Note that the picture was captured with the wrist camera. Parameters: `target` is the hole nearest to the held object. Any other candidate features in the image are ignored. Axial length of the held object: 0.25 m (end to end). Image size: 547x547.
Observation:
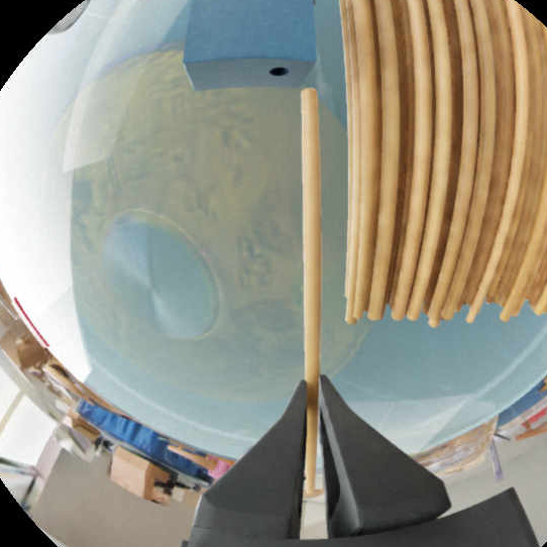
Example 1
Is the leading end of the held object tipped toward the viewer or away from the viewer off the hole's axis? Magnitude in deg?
0°
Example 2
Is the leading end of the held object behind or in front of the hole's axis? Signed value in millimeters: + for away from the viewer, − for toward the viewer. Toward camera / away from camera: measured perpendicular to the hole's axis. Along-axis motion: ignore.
-1
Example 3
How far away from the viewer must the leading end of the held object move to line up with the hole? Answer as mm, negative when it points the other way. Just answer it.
1
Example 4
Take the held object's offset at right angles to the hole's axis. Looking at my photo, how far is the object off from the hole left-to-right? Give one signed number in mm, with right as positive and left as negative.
+10 mm
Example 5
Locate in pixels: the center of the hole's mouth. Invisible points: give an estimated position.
x=279, y=71
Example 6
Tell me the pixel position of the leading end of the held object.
x=309, y=89
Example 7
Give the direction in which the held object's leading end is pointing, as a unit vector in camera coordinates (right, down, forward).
[-0.02, -0.93, -0.36]
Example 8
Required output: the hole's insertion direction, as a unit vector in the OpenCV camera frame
[-0.02, -0.94, -0.35]
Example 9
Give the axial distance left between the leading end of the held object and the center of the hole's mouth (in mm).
8 mm
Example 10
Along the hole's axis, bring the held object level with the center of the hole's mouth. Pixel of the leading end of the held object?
x=308, y=70
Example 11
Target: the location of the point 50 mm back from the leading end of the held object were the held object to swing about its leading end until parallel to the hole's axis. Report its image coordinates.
x=312, y=232
